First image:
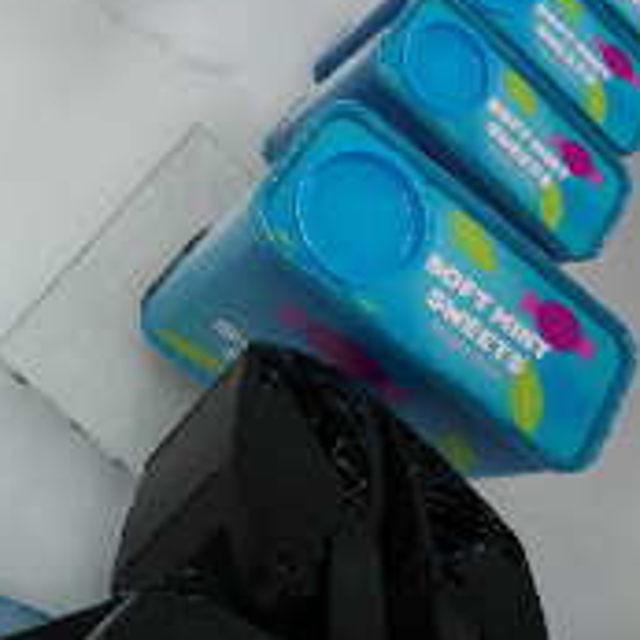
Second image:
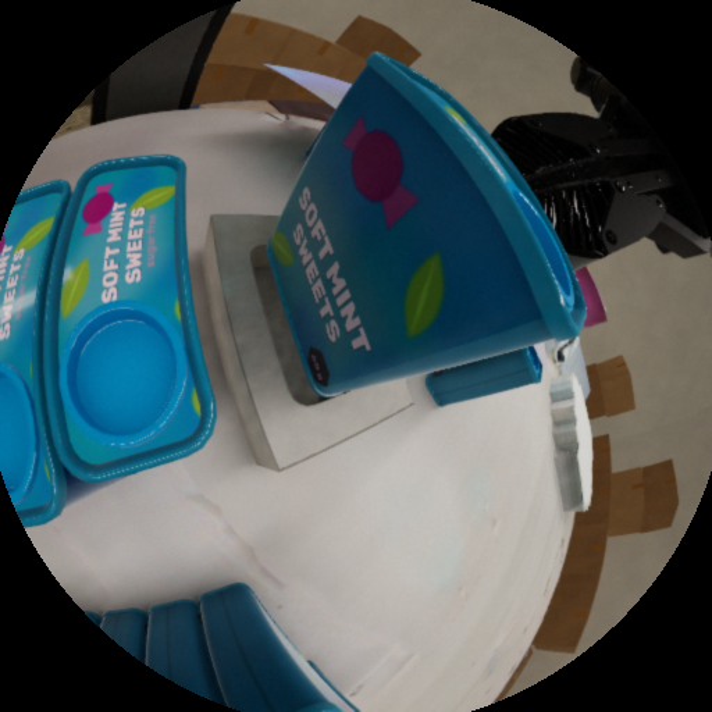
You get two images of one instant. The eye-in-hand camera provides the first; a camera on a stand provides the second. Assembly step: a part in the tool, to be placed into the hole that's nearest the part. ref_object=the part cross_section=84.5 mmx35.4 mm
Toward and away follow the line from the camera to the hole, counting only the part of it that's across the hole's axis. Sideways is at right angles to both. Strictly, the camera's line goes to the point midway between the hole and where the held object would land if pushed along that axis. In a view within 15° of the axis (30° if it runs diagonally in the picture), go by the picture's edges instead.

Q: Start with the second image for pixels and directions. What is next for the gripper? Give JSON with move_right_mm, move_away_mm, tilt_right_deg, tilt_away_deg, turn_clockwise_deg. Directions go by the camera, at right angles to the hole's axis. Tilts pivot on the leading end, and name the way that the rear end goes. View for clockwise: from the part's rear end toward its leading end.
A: {"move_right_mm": -3.5, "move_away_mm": -3.0, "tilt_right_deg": 1, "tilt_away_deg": 8, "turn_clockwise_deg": 2}
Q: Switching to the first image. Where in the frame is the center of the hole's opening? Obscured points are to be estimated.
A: x=285, y=362
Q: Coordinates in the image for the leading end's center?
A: x=283, y=370
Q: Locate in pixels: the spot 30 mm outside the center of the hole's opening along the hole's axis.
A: x=322, y=359
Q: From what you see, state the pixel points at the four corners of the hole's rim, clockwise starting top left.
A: x=214, y=212, x=429, y=401, x=354, y=505, x=126, y=315
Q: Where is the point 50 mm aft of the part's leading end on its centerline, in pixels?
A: x=357, y=338
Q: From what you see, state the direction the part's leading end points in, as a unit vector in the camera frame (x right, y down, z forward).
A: [-0.31, 0.37, 0.88]
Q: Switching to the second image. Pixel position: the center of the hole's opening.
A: x=302, y=313
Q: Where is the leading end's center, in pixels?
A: x=318, y=306
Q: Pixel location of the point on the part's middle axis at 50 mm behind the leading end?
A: x=375, y=250
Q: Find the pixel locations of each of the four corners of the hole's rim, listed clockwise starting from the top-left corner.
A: x=246, y=245, x=310, y=245, x=363, y=386, x=296, y=411
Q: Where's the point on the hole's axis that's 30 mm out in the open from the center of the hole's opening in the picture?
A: x=331, y=282
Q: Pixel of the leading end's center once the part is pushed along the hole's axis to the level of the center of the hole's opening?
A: x=310, y=314
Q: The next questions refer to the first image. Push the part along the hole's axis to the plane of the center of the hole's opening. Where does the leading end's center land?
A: x=273, y=371
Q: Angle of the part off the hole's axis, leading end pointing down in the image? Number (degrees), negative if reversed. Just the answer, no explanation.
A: 7
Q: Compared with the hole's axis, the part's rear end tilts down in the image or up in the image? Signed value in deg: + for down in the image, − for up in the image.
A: -7
